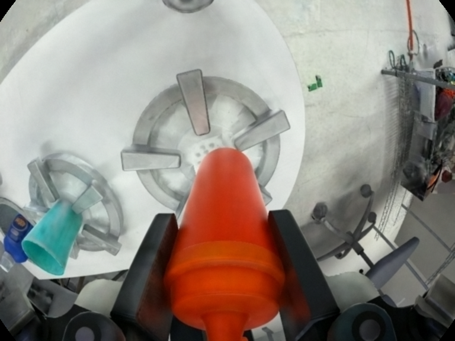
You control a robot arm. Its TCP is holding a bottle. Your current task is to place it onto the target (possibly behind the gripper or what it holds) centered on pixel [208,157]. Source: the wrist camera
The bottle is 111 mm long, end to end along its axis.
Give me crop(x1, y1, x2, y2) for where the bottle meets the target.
crop(110, 71, 380, 341)
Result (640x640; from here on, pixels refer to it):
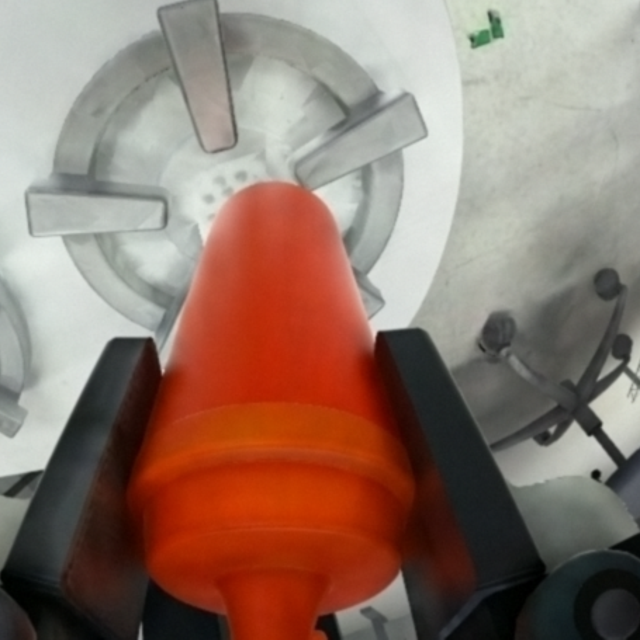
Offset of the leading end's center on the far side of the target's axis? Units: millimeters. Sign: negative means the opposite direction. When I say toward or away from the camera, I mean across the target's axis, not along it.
-1.3
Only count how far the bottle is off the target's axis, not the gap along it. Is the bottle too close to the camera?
Yes.
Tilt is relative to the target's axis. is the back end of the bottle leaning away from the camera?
no
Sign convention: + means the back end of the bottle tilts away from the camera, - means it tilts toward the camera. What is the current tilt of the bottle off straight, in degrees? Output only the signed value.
-6
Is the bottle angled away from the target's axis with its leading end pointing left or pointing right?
right
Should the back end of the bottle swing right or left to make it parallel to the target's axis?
right
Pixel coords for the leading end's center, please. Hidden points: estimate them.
(274, 241)
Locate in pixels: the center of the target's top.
(234, 203)
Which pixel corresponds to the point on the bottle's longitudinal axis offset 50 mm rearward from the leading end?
(274, 354)
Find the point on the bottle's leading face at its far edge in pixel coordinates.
(289, 294)
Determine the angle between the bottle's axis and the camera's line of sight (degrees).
24°
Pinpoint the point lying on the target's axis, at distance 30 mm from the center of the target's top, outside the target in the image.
(244, 243)
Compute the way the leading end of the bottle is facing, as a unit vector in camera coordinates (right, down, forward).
[-0.01, -0.40, 0.92]
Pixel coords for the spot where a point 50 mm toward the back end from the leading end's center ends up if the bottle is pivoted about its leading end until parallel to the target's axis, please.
(322, 364)
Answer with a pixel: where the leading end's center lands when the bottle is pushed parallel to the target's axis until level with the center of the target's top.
(255, 193)
